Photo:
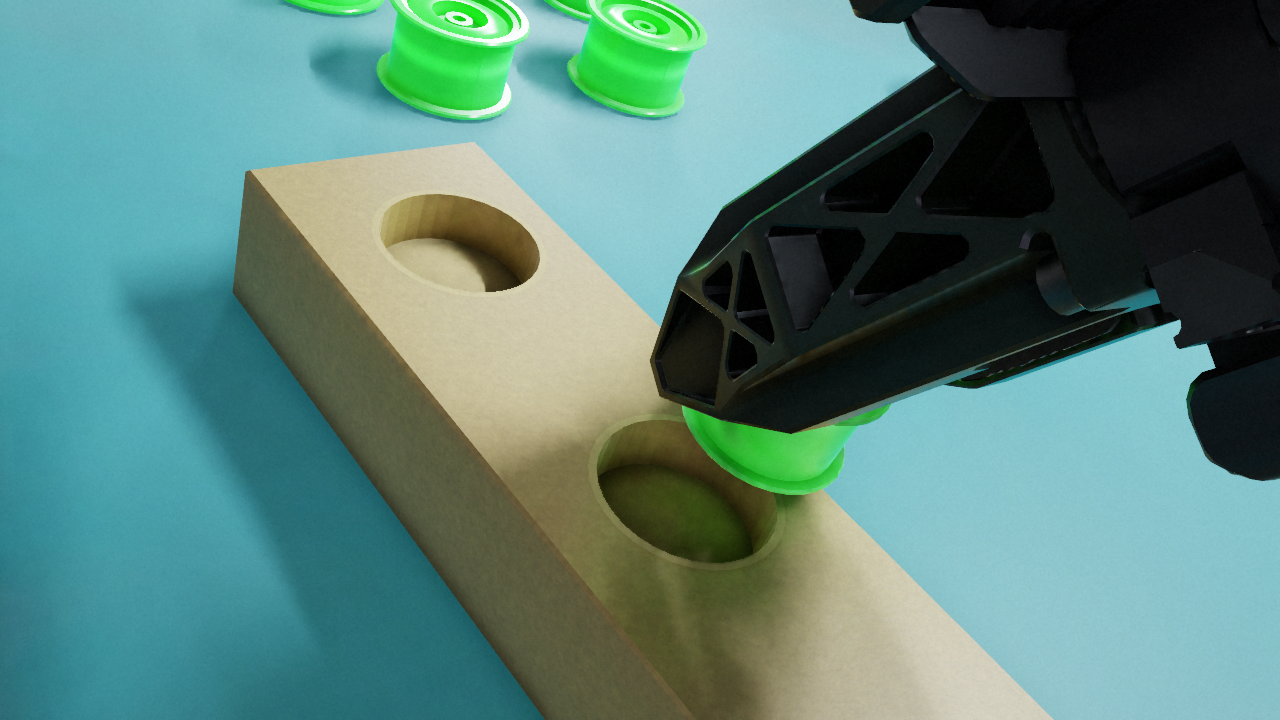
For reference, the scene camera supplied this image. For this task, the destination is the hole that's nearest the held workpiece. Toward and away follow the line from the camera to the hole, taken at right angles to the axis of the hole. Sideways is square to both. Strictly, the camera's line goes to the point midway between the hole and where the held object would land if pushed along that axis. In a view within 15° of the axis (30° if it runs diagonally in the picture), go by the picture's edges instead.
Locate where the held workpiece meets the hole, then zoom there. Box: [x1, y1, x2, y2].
[530, 210, 960, 640]
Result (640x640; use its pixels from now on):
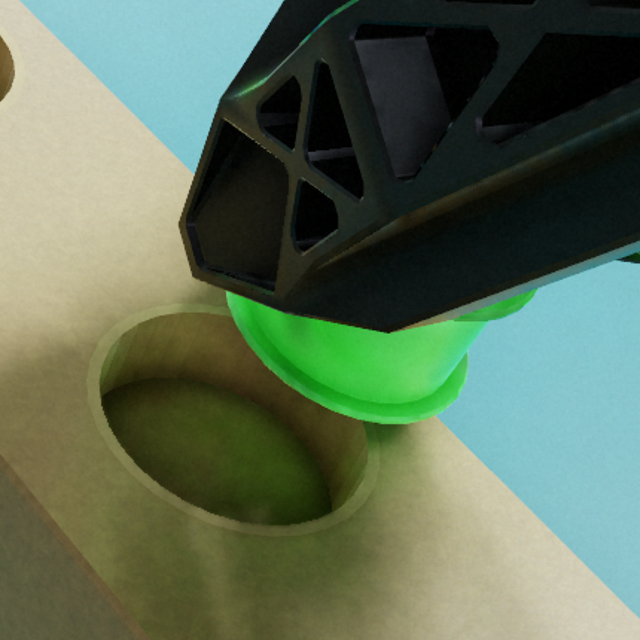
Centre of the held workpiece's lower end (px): (346, 320)
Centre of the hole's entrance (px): (235, 412)
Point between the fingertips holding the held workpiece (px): (323, 243)
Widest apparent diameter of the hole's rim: 285 px
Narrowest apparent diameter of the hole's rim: 190 px
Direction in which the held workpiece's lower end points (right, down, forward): [-0.36, 0.69, 0.64]
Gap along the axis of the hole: 5.6 mm
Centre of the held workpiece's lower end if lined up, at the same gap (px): (255, 372)
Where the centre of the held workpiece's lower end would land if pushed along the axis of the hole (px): (326, 359)
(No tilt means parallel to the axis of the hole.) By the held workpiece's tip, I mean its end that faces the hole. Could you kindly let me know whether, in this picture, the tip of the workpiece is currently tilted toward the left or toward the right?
The tip is tilted toward the left.
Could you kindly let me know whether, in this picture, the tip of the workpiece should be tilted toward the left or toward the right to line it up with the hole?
The tip should be tilted toward the right.
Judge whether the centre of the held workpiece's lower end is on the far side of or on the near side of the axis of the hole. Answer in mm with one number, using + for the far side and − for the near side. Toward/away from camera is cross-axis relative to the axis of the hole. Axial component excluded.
13.5
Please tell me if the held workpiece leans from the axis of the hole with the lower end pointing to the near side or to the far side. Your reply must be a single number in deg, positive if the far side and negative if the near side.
2
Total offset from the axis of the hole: 14.6 mm
